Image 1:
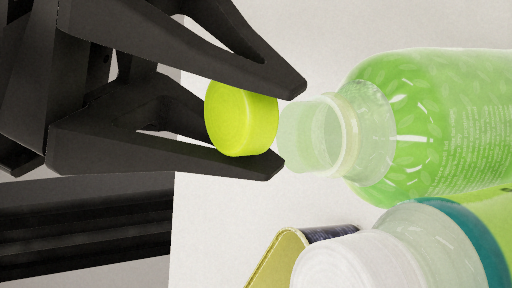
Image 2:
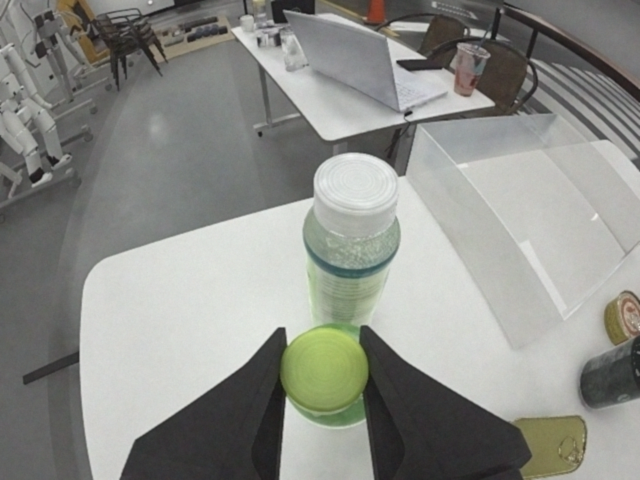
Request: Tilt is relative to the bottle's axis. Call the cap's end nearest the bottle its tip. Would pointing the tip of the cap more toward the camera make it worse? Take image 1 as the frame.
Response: No

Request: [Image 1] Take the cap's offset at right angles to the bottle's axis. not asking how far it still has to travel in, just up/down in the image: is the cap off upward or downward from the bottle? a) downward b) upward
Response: b

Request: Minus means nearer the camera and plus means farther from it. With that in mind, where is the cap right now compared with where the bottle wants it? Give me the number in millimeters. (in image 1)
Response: +4.3 mm

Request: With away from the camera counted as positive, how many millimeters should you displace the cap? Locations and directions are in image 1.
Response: -4.3 mm
